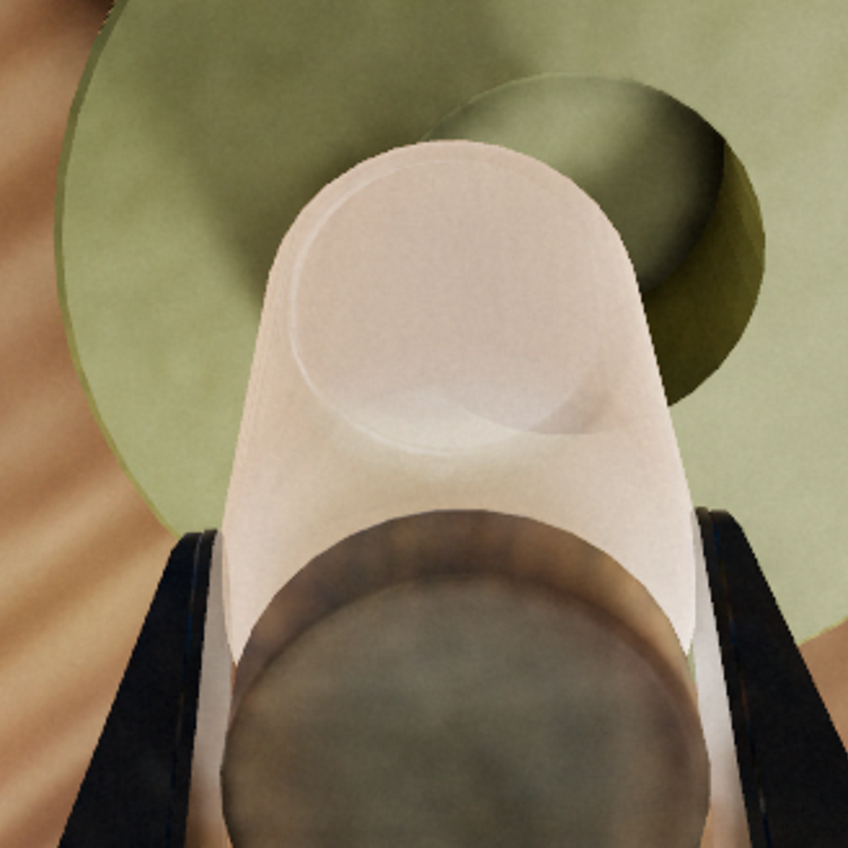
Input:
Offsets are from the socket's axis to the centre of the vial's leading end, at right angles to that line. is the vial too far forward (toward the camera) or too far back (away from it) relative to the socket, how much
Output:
too far back, 1 mm
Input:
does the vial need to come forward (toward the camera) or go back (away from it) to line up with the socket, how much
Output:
forward, 1 mm
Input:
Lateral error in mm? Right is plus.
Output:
-8 mm
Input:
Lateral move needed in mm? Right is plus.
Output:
8 mm
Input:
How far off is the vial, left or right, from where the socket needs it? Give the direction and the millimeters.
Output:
8 mm left
